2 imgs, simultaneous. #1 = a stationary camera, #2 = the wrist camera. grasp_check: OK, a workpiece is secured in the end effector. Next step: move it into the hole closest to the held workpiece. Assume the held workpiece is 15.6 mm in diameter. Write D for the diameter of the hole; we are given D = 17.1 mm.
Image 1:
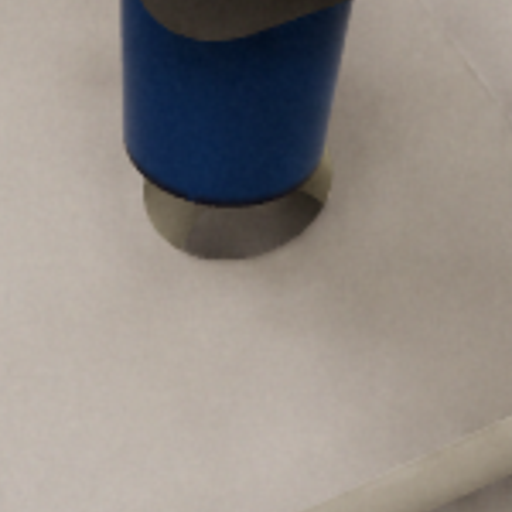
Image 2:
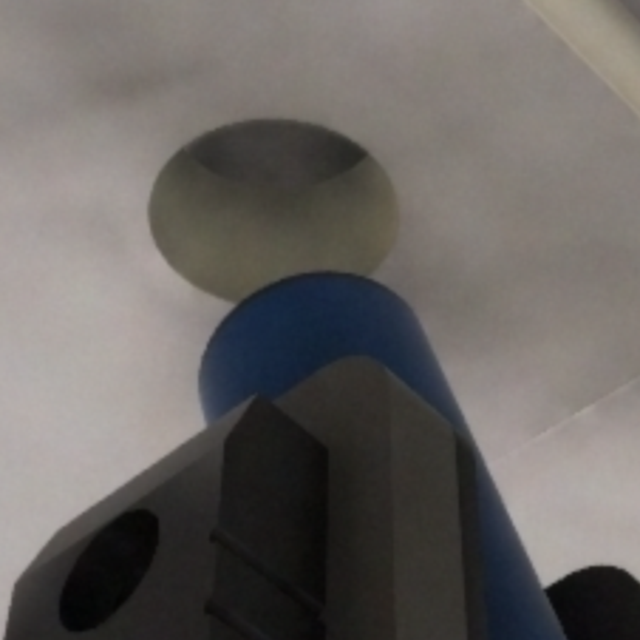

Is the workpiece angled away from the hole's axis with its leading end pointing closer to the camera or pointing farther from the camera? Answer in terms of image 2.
farther

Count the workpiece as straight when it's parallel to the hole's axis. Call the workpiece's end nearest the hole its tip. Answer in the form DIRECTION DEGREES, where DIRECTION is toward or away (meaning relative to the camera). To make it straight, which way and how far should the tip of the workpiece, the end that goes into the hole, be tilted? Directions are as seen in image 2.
toward 14

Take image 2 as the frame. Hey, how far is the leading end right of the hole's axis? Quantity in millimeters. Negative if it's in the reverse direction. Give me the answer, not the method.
3

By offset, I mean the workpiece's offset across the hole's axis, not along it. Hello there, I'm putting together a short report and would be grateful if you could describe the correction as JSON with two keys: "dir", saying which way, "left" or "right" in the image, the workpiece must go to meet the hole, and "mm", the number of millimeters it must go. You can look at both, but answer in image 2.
{"dir": "left", "mm": 3}

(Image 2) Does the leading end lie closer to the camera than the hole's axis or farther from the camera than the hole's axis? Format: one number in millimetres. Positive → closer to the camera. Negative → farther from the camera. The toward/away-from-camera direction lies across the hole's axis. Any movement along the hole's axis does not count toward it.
-4

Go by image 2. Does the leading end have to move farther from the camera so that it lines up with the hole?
no
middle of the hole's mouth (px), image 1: [236, 177]
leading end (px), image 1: [224, 138]
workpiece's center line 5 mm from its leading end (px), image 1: [228, 88]
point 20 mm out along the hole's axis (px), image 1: [183, 16]
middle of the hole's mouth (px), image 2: [273, 218]
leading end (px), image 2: [313, 371]
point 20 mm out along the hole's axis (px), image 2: [267, 432]
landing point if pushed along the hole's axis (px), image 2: [314, 259]
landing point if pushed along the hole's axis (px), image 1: [249, 217]

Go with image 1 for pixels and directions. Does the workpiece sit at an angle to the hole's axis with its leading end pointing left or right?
left

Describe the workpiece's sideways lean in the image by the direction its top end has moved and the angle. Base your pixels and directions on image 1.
Right, 17°

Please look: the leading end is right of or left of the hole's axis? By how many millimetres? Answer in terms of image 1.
0 mm

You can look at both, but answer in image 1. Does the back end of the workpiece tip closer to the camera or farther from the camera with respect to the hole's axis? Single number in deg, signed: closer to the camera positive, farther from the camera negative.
-5

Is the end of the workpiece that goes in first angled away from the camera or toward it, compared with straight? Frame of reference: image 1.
toward
